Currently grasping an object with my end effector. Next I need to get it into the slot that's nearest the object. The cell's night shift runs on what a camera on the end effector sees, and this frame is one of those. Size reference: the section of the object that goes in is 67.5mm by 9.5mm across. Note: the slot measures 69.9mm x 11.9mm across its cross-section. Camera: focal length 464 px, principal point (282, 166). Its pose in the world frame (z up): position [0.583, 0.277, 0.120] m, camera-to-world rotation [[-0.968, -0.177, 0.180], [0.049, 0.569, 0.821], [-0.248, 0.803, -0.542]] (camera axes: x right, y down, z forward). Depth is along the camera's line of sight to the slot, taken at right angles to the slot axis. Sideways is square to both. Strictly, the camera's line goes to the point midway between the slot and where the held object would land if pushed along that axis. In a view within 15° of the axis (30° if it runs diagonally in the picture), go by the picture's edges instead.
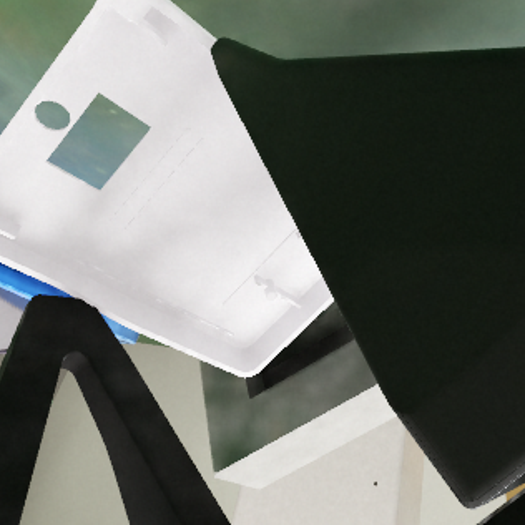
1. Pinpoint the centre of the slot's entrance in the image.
(338, 327)

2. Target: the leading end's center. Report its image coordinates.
(326, 291)

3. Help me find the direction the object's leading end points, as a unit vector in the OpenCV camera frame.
[0.72, 0.53, 0.44]

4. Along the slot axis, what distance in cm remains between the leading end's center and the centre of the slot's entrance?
1.98 cm

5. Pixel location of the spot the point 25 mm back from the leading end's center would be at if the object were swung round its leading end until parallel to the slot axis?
(280, 249)

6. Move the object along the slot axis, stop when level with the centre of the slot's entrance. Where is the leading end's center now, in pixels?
(355, 318)

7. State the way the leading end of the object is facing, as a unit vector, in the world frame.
[-0.71, 0.70, 0.01]

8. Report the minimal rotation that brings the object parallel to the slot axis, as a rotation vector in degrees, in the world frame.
[0, 0, -17]

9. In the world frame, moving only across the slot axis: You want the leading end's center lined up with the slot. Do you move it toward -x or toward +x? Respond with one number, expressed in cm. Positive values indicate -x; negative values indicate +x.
-0.46

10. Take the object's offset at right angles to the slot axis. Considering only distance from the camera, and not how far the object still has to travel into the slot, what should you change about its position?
Move it farther from the camera

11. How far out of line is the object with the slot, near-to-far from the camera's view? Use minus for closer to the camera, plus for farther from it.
-2.9 mm

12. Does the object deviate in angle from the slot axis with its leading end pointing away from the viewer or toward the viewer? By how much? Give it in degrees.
toward, 14 deg

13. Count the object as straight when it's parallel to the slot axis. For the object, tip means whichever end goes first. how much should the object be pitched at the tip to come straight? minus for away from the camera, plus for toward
-14°
